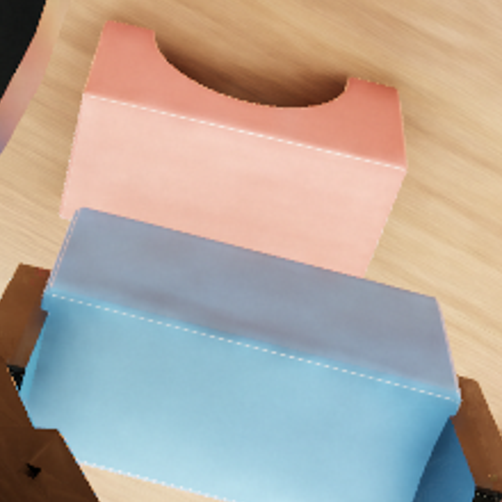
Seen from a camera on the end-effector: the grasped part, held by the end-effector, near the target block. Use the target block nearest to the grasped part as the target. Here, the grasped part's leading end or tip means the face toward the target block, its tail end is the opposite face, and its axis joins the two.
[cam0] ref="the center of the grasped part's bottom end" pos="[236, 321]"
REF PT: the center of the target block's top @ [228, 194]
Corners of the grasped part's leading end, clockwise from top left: [76, 201], [442, 295], [387, 435], [43, 346]
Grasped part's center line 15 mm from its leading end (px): [232, 372]
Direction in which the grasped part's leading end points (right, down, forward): [0.11, -0.42, 0.90]

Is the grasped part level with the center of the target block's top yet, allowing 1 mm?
No
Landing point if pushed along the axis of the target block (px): [244, 206]
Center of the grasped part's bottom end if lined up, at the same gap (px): [218, 308]

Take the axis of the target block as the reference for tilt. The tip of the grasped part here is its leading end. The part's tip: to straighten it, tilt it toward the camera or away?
Toward, by 9°.

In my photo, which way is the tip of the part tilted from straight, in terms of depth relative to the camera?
Away from the camera

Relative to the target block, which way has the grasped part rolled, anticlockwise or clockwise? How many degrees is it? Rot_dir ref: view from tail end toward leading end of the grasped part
1 degree clockwise

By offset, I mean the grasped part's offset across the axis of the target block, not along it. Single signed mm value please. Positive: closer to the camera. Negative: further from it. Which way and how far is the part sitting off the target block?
-2.4

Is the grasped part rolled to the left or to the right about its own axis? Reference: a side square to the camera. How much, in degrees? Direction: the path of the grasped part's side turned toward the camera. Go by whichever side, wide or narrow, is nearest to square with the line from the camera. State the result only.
11 degrees right

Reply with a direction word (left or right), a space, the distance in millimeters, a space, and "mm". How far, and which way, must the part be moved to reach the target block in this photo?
left 3.1 mm
